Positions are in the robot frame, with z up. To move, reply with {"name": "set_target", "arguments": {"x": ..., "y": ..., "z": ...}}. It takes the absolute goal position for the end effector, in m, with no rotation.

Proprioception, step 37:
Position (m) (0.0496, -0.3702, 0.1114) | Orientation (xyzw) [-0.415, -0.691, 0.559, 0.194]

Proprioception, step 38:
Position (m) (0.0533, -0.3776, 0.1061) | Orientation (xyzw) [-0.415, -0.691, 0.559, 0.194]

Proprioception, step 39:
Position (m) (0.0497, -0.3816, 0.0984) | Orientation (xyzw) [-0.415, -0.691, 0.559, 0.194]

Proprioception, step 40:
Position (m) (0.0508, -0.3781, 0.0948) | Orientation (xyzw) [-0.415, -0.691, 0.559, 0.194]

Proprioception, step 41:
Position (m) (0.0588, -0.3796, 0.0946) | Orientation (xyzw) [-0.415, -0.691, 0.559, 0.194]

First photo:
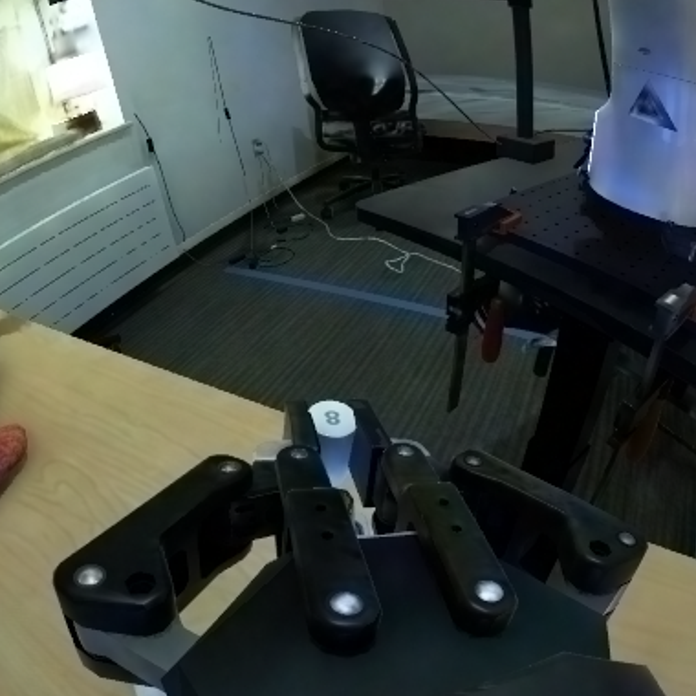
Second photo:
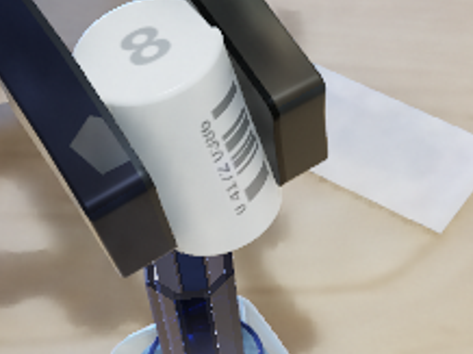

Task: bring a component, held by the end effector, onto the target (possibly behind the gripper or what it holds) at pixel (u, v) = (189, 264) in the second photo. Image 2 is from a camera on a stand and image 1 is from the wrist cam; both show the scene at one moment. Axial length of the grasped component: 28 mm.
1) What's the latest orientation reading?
[-0.415, -0.691, 0.559, 0.194]
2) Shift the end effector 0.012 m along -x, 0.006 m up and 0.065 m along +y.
{"name": "set_target", "arguments": {"x": 0.0468, "y": -0.3146, "z": 0.1006}}
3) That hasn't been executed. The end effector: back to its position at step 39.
{"name": "set_target", "arguments": {"x": 0.0497, "y": -0.3816, "z": 0.0984}}
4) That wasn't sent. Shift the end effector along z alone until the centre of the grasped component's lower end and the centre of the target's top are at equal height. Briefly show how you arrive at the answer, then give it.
Now at (0.0588, -0.3796, 0.0946)
Move by (0.0000, 0.0000, -0.0150)
x: 0.0588 + 0.0000 = 0.0588
y: -0.3796 + 0.0000 = -0.3796
z: 0.0946 - 0.0150 = 0.0796
Final answer: {"name": "set_target", "arguments": {"x": 0.0588, "y": -0.3796, "z": 0.0796}}
